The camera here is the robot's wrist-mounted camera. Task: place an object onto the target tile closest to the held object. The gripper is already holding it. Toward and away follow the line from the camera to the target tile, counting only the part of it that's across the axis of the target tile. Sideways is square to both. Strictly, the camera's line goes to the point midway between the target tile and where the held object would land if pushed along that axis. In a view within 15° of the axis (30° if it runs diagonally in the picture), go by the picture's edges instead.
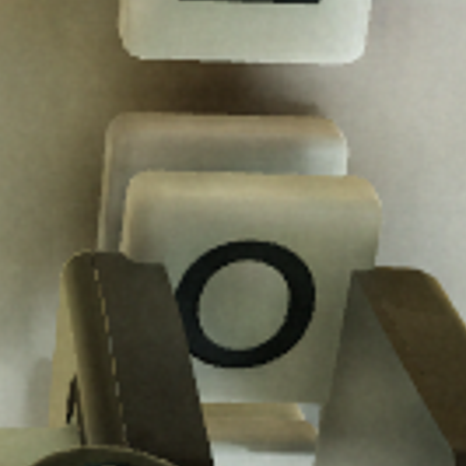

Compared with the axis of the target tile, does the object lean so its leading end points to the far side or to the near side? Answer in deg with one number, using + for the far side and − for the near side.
-5
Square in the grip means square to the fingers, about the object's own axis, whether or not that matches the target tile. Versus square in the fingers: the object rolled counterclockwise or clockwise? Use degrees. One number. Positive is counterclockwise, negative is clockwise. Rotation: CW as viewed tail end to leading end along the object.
1
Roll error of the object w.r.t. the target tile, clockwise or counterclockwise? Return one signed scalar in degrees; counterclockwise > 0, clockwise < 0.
0
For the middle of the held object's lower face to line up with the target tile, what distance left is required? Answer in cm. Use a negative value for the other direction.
0.01
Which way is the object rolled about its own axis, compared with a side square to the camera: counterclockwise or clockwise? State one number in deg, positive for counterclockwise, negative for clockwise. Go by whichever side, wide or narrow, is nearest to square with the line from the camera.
-22
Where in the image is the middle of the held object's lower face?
[237, 276]
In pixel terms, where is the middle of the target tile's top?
[222, 242]
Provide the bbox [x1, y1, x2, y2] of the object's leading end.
[104, 168, 376, 379]
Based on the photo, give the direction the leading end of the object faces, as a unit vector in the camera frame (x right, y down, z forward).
[0.00, -0.47, 0.88]
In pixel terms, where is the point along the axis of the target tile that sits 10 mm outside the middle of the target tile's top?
[244, 299]
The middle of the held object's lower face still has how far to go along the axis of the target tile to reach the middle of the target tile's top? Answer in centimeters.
0.62 cm
